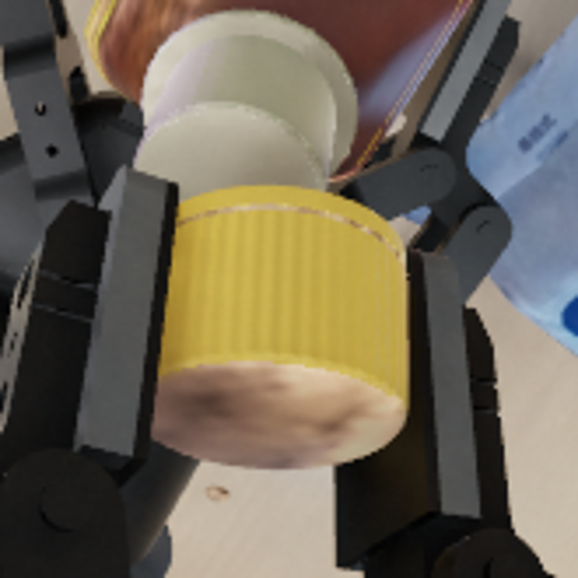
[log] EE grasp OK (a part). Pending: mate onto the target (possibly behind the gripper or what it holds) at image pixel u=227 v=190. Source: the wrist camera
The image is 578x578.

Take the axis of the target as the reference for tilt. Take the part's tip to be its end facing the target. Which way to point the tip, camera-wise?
Away from the camera.
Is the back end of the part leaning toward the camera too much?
No
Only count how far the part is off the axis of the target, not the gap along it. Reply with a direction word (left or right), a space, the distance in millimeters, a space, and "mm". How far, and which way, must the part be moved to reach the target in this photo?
left 7.8 mm
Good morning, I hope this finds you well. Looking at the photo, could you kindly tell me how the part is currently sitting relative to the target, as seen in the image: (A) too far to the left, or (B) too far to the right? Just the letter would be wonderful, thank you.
B
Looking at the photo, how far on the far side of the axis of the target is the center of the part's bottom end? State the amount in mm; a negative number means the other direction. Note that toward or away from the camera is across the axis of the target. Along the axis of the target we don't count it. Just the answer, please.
1.6
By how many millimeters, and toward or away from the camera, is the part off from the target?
1.6 mm away from the camera.
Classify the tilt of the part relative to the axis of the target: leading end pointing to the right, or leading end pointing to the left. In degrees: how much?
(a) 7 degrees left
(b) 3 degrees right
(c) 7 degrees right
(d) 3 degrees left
a
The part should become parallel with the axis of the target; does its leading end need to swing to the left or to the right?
Right
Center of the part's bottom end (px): x=274, y=259
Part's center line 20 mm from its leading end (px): x=266, y=406
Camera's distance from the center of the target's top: 14.5 cm
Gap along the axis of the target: 10.0 mm
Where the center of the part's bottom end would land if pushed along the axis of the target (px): x=283, y=214
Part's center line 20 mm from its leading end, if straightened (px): x=254, y=366
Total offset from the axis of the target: 8.0 mm
